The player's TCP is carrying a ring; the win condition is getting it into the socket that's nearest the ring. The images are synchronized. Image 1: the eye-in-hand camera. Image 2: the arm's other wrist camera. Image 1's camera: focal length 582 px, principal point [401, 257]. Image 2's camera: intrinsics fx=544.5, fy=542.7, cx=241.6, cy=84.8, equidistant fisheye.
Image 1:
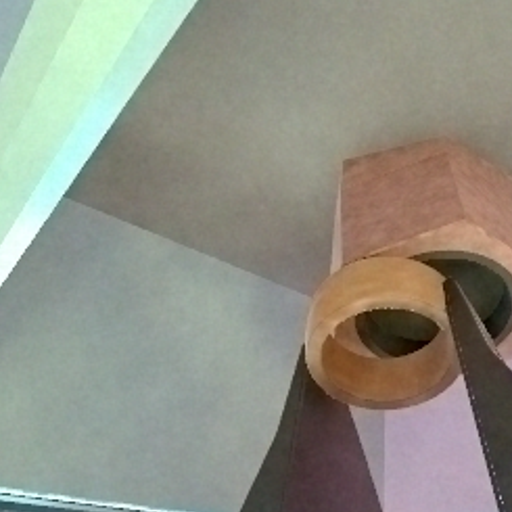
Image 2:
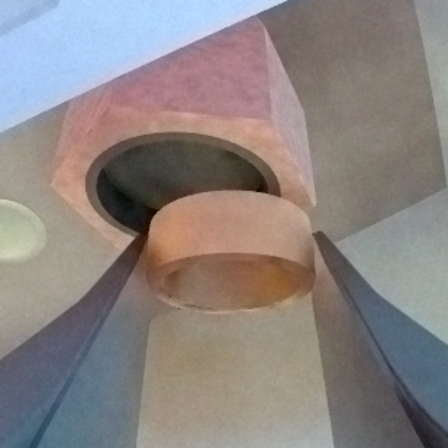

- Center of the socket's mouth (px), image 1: [438, 315]
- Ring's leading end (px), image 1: [385, 315]
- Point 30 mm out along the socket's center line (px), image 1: [456, 403]
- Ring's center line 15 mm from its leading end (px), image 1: [386, 355]
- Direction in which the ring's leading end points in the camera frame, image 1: [-0.05, -0.59, 0.81]
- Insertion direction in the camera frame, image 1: [-0.09, -0.64, 0.76]
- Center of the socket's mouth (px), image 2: [182, 197]
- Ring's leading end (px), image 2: [230, 230]
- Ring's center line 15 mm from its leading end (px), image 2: [231, 285]
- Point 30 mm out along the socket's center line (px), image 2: [175, 311]
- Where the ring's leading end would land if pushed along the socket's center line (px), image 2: [230, 221]
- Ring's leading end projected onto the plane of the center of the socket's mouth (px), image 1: [384, 308]
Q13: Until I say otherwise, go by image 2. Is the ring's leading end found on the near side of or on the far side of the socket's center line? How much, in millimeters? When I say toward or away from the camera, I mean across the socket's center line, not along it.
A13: Far side, 10.1 mm
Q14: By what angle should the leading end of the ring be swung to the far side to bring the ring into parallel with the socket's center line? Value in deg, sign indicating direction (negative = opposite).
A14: +5
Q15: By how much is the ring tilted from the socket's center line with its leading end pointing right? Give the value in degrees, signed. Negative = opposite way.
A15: -1
